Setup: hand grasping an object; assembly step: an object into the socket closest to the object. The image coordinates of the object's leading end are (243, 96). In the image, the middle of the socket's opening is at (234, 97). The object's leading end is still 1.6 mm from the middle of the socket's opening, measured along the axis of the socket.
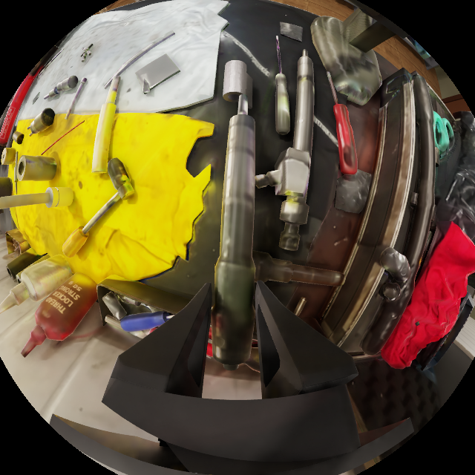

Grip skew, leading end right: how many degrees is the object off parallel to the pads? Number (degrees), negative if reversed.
1
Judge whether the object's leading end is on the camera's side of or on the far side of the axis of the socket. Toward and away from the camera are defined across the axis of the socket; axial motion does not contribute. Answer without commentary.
camera's side
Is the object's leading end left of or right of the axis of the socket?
right
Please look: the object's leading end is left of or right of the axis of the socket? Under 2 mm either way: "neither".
right
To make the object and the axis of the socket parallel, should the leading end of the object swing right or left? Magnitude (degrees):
left, 1°
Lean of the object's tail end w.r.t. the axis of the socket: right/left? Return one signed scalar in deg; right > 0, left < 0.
-1
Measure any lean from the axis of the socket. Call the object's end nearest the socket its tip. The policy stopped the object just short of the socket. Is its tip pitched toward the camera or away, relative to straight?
Its tip is pitched away from the camera.
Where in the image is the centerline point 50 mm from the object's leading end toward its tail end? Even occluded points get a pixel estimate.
(241, 145)
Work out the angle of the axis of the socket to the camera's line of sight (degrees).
60°
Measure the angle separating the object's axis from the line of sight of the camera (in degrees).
45°
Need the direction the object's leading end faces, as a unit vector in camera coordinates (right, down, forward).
[0.04, -1.00, 0.02]
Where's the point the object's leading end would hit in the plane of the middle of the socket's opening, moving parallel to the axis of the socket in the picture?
(243, 95)
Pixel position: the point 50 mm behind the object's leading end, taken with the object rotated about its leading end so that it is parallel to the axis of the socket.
(241, 151)
